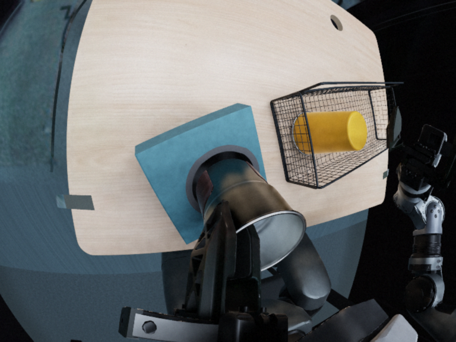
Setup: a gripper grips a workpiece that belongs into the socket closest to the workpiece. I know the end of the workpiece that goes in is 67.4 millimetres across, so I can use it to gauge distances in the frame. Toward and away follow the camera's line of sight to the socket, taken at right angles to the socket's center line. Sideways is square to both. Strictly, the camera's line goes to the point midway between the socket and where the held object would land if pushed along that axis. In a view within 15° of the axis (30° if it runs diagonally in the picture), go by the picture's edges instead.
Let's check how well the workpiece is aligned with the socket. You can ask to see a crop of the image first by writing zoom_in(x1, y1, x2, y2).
zoom_in(140, 140, 310, 310)
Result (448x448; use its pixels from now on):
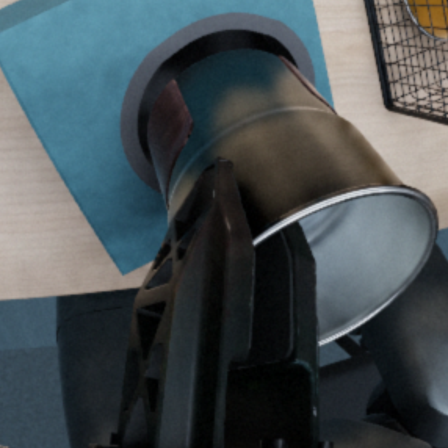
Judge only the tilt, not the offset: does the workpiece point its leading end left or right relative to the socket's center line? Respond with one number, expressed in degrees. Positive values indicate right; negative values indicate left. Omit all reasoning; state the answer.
+9
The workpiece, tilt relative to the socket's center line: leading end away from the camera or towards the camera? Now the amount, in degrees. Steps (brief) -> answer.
Leading end at [228, 119]
50 mm back along its center line: [278, 208]
If it were straight, that would be at [292, 188]
The difference has a component of 6.7 px away from the camera
At about 2.09 px/mm, that's 6.7 / 2.09 = 3.2 mm
Its rear end leans asin(3.2 / 50) = 4° that way, so its leading end points towards the camera
Answer: towards, 4 deg
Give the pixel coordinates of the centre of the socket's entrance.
[224, 113]
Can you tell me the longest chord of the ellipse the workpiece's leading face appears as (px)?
166 px
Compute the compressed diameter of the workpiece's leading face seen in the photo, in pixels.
123 px
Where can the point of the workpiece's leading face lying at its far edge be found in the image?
[268, 160]
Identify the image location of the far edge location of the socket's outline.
[269, 161]
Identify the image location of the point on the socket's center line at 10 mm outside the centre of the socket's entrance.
[235, 124]
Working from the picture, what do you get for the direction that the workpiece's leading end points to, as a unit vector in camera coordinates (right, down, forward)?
[-0.33, -0.52, 0.79]
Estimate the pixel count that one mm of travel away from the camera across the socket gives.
2.0
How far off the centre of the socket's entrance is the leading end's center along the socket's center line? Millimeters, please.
5.4 mm
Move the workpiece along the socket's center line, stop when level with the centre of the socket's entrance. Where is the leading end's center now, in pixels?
[223, 113]
